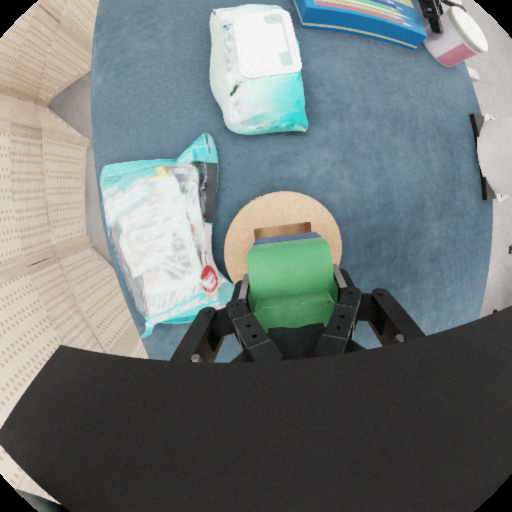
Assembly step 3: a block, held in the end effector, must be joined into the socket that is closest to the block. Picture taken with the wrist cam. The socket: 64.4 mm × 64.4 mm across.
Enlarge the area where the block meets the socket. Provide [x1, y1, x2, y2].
[210, 180, 350, 320]
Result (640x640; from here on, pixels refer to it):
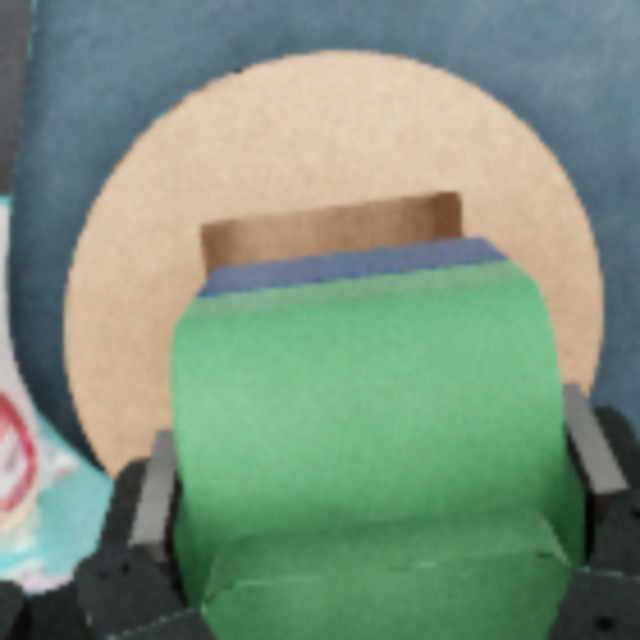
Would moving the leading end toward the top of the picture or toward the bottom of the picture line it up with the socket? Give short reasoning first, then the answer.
Leading end at x=364, y=383, socket at x=345, y=335
Gap along the axis ≈ 23.9 mm
Pushed straight in, it lands at x=346, y=356
Its miss has a component of 21.5 px toward the bottom of the picture
Scale that way ≈ 3.93 px/mm
Offset = 21.5 / 3.93 = 5.5 mm
So: Up
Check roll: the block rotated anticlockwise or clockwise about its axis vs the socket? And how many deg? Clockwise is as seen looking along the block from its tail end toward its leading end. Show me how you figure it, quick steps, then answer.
Across its leading end, its midline runs from x=231, y=398 to x=497, y=368
Matched to the socket, that would run from x=231, y=396 to x=497, y=369
So it's rolled about 1° anticlockwise
So: 1° anticlockwise
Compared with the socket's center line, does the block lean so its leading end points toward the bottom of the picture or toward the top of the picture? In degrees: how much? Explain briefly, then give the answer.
Leading end at x=364, y=383
50 mm back along its center line: x=372, y=454
If it were straight, that would be at x=417, y=460
The difference has a component of 6.0 px toward the top of the picture
At about 5.19 px/mm, that's 6.0 / 5.19 = 1.2 mm
Its tail end leans asin(1.2 / 50) = 1° that way, so its leading end points toward the bottom of the picture
So: 1° down
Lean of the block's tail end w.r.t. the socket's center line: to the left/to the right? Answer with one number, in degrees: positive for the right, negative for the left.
-9
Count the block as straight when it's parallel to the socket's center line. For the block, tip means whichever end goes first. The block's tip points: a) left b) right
b
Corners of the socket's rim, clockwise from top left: x=198, y=223, x=460, y=190, x=478, y=437, x=232, y=475
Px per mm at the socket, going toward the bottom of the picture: 4.0
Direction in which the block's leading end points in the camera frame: [0.11, -0.22, 0.97]
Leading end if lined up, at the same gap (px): x=364, y=360
